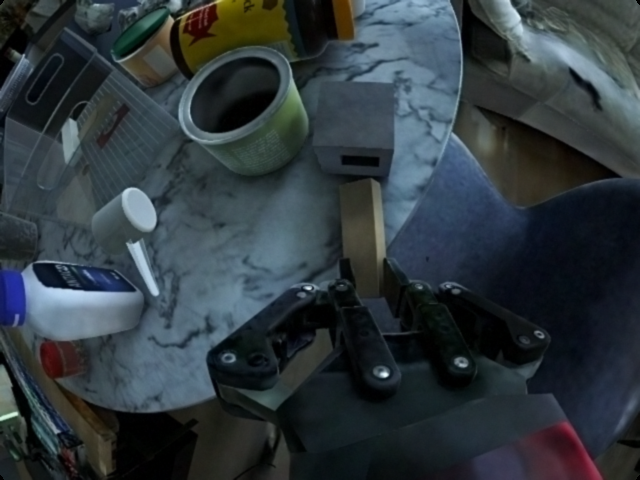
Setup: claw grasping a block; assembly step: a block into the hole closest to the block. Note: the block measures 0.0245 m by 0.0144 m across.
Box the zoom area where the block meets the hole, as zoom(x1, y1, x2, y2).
zoom(260, 110, 480, 330)
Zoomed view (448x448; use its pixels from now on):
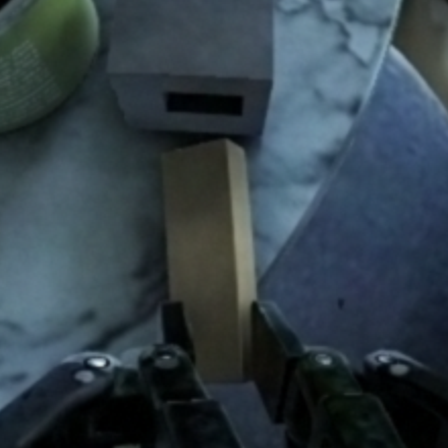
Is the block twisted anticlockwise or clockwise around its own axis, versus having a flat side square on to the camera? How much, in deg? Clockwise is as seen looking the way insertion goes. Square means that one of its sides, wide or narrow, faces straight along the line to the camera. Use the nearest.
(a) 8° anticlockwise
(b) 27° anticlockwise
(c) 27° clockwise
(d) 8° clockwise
b
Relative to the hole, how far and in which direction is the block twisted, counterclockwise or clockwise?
It's twisted 27° counterclockwise.
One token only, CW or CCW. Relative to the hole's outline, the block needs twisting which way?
CW
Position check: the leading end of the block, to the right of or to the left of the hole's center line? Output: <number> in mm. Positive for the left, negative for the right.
-0.7
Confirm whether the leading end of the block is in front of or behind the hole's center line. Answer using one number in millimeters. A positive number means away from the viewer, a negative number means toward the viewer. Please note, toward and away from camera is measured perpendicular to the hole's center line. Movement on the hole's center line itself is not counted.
7.8
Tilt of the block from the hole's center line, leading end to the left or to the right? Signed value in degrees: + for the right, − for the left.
-8
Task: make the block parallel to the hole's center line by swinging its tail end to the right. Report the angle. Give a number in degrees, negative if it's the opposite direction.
-8
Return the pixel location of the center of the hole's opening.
(203, 104)
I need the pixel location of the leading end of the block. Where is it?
(202, 150)
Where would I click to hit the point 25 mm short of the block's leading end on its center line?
(208, 224)
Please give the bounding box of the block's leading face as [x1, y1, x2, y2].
[160, 136, 244, 163]
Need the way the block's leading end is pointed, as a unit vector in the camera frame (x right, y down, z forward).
[-0.04, -0.99, 0.13]
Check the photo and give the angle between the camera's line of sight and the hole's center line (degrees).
66°
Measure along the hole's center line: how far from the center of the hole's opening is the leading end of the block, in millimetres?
13.6 mm
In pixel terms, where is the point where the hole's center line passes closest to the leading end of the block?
(201, 142)
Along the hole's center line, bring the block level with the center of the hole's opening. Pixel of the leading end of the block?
(205, 113)
